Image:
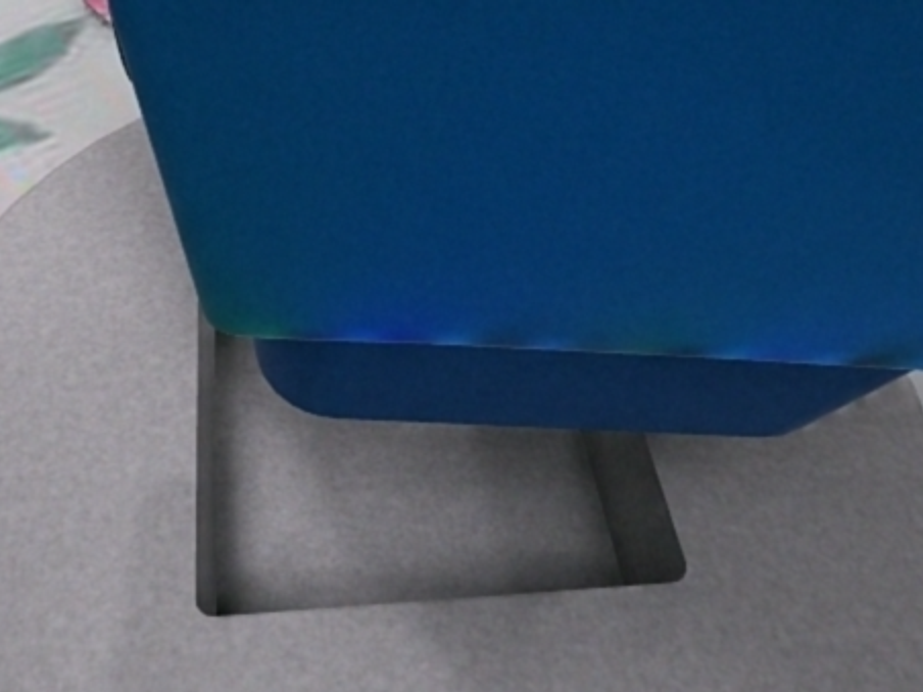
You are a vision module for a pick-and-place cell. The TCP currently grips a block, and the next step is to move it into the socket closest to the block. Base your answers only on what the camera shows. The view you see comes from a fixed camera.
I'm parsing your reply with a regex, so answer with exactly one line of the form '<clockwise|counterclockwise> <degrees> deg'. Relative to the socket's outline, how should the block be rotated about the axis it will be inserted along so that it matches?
counterclockwise 7 deg

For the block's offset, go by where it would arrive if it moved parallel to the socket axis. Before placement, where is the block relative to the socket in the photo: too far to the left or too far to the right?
It's too far to the right.

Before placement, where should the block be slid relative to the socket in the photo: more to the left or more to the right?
It should be slid more to the left.

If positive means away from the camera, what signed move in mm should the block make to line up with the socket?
-11.3 mm

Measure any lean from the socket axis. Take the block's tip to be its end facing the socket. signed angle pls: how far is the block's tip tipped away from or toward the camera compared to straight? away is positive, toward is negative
+9°

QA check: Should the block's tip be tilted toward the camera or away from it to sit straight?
The tip should be tilted 9° toward the camera.

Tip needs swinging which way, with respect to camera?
Toward the camera.

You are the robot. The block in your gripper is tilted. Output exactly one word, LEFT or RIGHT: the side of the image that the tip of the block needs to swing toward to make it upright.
RIGHT
